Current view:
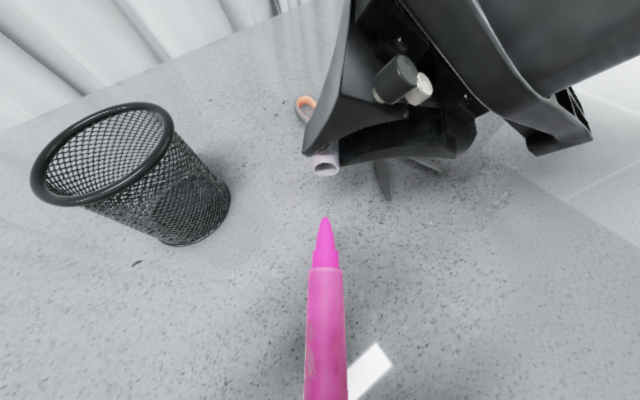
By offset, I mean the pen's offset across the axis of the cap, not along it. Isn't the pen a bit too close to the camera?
Yes

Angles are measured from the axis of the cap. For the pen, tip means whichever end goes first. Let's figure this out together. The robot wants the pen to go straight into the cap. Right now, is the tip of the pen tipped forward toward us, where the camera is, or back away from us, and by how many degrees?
Back away from us, 2 degrees.
